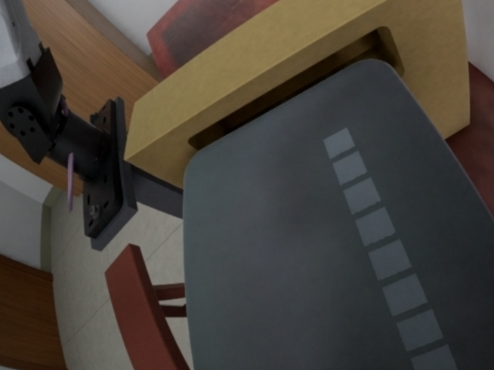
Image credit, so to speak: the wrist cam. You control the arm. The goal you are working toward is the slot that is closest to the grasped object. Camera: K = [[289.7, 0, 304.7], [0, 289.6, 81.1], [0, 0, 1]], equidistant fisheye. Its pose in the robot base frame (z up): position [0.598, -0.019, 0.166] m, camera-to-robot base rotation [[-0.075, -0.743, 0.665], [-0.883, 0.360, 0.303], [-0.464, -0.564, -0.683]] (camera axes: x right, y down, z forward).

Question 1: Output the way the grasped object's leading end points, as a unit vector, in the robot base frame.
[0.98, 0.21, -0.07]
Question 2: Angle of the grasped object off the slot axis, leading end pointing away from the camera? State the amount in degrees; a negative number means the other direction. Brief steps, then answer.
If it were straight, the grasped object would be seen about 53° from end-on
It's seen about 48° from end-on
Its rear end leans 53 - 48 = 5° closer to the camera, so its leading end points farther from the camera
Answer: +5
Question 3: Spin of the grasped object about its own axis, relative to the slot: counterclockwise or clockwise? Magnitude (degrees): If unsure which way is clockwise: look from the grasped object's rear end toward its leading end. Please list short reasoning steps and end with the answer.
Across its leading end, its midline runs from (213, 167) to (377, 78)
Matched to the slot, that would run from (214, 168) to (376, 77)
So it's rolled about 1° clockwise
Answer: clockwise, 1 deg
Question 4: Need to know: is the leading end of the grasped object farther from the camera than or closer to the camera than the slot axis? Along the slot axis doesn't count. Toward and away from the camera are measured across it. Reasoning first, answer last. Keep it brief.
Leading end at (289, 127), slot at (295, 109)
Gap along the axis ≈ 2.3 mm
Pushed straight in, it lands at (287, 122)
Its miss has a component of 10.1 px farther from the camera
Scale that way ≈ 2.04 px/mm
Offset = 10.1 / 2.04 = 5.0 mm
Answer: farther
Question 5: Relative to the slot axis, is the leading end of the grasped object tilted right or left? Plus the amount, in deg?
0 deg
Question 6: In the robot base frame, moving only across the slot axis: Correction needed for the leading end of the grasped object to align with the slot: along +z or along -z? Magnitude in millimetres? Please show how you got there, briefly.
Move right ≈ 3.4 mm, along [0.17, -0.92, -0.35]
Move farther from the camera ≈ -5.0 mm, along [-0.07, 0.35, -0.94]
z: 3.4 × -0.35 + -5.0 × -0.94 = 3.5 mm
Answer: +z, 3.5 mm
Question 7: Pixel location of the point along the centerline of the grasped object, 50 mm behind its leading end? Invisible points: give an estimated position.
(333, 288)
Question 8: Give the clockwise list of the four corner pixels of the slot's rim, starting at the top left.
(183, 141), (387, 22), (406, 75), (230, 169)
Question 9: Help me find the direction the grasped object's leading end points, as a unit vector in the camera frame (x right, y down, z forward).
[-0.22, -0.61, 0.76]
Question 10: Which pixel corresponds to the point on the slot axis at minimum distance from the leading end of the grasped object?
(297, 115)
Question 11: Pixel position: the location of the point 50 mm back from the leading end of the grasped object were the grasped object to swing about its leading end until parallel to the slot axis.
(335, 290)
